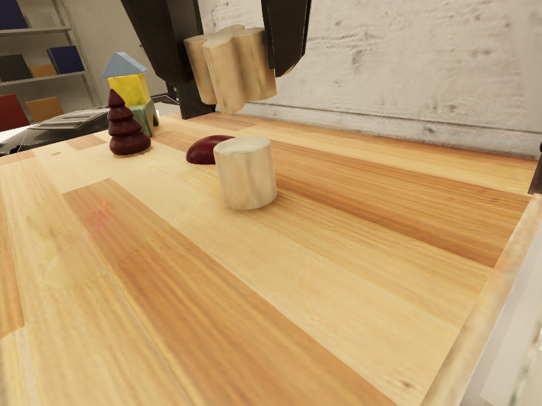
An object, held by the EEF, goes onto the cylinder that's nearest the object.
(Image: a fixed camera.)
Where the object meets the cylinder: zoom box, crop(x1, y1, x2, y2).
crop(150, 0, 370, 220)
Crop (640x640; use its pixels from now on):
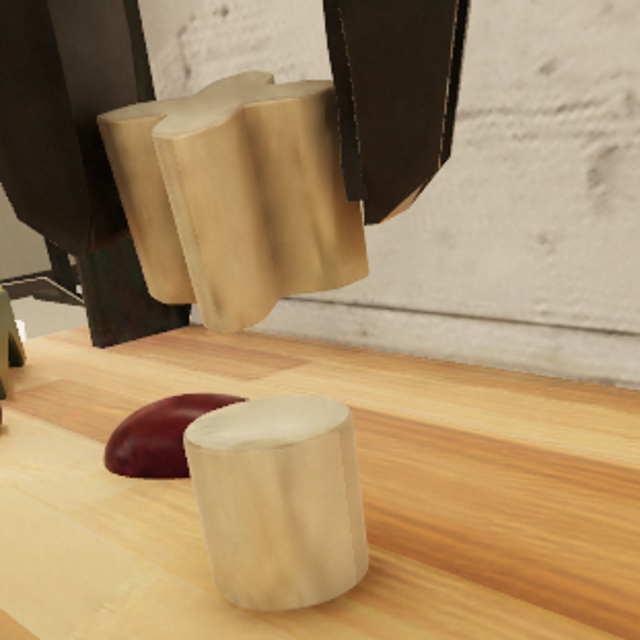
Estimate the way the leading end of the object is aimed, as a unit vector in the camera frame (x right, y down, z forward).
[0.14, 0.75, 0.65]
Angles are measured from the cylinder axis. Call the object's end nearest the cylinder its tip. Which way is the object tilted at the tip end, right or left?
Right
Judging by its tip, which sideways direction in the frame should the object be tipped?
Left
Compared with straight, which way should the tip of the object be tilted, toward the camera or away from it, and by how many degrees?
Toward the camera, 12°
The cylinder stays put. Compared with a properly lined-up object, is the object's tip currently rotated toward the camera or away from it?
The tip is rotated 12° away from the camera.
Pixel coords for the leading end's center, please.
(257, 285)
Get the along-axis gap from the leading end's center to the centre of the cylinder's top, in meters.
0.0231 m
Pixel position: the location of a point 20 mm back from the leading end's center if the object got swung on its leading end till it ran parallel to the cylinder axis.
(233, 132)
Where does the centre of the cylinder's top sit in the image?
(267, 419)
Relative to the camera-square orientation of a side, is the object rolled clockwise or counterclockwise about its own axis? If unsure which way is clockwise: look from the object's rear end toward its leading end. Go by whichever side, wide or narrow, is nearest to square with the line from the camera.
counterclockwise
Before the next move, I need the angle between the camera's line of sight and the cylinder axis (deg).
73°
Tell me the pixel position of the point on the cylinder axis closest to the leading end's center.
(243, 277)
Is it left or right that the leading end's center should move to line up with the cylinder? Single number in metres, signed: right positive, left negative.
-0.0018
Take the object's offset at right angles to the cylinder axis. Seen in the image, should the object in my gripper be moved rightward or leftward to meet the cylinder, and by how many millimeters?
Leftward, 1.8 mm
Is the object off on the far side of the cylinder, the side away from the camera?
No
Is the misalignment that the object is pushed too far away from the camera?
No
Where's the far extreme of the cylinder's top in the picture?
(263, 396)
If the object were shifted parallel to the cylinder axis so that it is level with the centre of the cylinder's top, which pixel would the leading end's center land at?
(281, 435)
